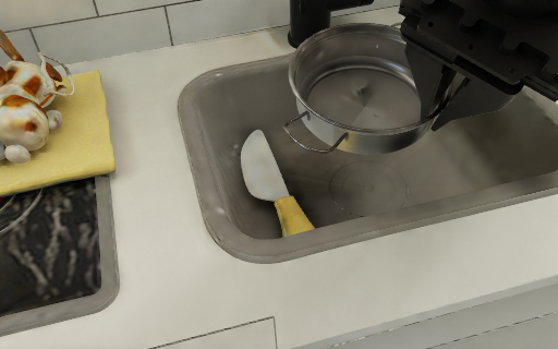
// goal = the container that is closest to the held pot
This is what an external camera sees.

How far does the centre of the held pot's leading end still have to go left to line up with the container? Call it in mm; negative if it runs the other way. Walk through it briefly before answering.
Bottom at (364, 108), container at (371, 114)
Gap along the axis ≈ 9.0 mm
Pushed straight in, it lands at (363, 118)
Its miss has a component of 7.6 px left
Scale that way ≈ 1.53 px/mm
Offset = 7.6 / 1.53 = 5.0 mm
Answer: -5.0

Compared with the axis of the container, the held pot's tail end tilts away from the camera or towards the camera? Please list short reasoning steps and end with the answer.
Bottom at (364, 108)
30 mm back along its center line: (370, 72)
If it were straight, that would be at (367, 69)
The difference has a component of 2.6 px towards the camera
At about 0.95 px/mm, that's 2.6 / 0.95 = 2.7 mm
Its tail end leans asin(2.7 / 30) = 5° that way, so its bottom points away from the camera
Answer: towards

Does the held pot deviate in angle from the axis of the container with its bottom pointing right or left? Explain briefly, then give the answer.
Bottom at (364, 108)
30 mm back along its center line: (370, 72)
If it were straight, that would be at (367, 69)
The difference has a component of 2.7 px right
At about 1.67 px/mm, that's 2.7 / 1.67 = 1.6 mm
Its tail end leans asin(1.6 / 30) = 3° that way, so its bottom points left
Answer: left

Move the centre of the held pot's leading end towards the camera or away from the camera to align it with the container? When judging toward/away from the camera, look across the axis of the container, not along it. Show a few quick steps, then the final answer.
Bottom at (364, 108), container at (371, 114)
Gap along the axis ≈ 9.0 mm
Pushed straight in, it lands at (363, 118)
Its miss has a component of 4.5 px towards the camera
Scale that way ≈ 0.96 px/mm
Offset = 4.5 / 0.96 = 4.7 mm
Answer: away

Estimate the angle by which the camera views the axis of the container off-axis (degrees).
51

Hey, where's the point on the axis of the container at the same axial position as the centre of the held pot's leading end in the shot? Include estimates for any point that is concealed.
(372, 104)
